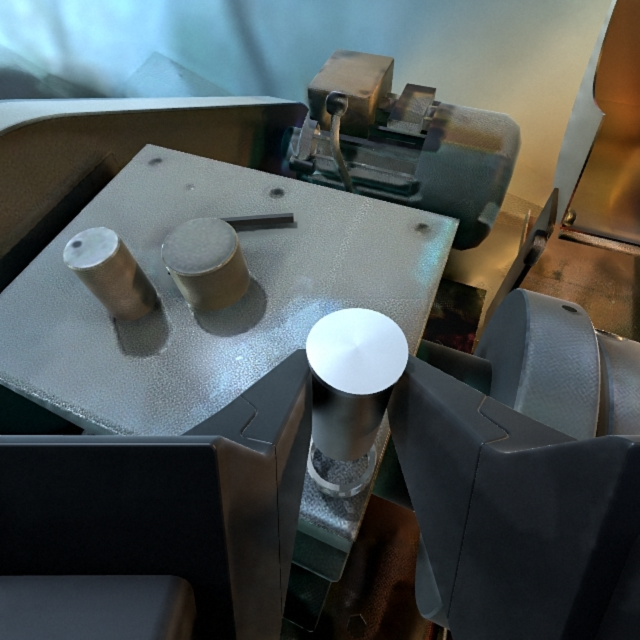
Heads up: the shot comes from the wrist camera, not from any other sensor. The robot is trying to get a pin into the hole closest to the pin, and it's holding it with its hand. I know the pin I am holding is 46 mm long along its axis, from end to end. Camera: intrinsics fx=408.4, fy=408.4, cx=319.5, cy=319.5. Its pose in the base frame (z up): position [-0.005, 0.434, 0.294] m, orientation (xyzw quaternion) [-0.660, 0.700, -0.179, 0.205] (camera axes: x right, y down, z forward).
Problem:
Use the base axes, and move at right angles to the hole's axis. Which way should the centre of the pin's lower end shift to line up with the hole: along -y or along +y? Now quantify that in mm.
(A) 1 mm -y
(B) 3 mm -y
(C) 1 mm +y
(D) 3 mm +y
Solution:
C
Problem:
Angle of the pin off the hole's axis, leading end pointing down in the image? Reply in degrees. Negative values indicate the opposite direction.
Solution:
+5
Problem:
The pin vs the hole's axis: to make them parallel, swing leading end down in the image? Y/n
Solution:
no
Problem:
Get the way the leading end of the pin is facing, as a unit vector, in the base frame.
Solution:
[-0.08, 0.07, -0.99]
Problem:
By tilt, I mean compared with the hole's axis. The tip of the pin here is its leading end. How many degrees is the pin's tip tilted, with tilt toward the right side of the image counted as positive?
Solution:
-4°
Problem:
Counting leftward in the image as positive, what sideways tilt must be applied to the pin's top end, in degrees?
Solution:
4°
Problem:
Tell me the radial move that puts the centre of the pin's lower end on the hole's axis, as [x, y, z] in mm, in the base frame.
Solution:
[-2.2, 1.3, 0.0]
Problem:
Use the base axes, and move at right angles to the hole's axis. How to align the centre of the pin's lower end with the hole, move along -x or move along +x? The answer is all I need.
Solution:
-x
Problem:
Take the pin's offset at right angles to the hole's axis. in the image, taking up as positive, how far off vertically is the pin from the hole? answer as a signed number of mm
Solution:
+2 mm
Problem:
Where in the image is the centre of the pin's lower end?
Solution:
(343,429)
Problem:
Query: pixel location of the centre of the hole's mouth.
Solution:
(340,453)
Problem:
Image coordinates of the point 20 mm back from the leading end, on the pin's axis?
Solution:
(348,399)
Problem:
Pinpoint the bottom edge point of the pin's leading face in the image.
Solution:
(344,462)
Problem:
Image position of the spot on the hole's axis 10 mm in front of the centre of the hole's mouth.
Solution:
(339,445)
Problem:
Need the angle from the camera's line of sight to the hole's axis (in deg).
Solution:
13
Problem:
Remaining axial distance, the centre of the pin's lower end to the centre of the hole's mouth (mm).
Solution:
Hard to tell when looking along the axis: about 12 to 28 mm. A look from the side would settle it.
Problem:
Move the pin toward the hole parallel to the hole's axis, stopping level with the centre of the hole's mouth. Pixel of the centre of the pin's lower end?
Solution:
(343,446)
